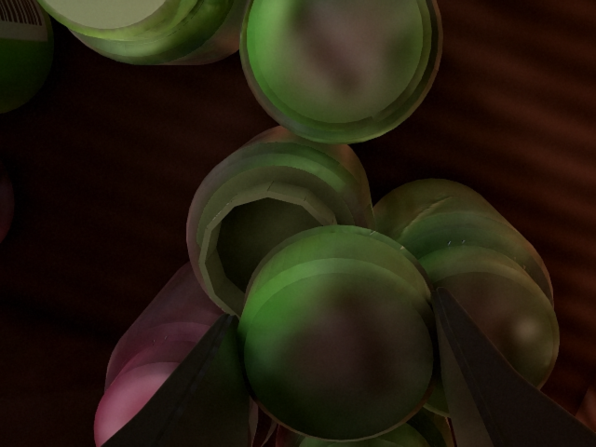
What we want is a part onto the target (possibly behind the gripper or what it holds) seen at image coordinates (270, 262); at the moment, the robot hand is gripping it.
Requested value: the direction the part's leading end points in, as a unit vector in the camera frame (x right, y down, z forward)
[0.07, -0.33, 0.94]

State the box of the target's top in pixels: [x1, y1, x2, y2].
[199, 191, 342, 330]

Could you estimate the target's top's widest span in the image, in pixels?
144 px

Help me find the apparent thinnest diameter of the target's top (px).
137 px

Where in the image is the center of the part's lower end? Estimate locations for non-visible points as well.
(339, 316)

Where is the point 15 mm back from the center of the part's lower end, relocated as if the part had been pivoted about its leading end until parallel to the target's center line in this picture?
(338, 345)

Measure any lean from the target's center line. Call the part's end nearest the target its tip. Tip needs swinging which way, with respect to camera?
Away from the camera.

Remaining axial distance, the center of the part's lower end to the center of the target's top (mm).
14 mm

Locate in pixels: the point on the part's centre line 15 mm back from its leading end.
(338, 353)

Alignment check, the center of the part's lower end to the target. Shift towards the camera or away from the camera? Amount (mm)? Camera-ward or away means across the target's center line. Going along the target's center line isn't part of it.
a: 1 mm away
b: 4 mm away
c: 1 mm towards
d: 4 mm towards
d

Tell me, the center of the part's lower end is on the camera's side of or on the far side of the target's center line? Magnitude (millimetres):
Far side, 4 mm

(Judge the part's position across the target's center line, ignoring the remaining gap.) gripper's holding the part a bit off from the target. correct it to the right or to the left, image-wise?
to the left

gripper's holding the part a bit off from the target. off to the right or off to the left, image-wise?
to the right

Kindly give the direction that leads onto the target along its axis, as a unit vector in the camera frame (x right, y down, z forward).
[0.07, -0.22, 0.97]

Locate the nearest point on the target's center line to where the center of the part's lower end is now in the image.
(262, 281)

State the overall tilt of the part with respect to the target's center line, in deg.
6 degrees
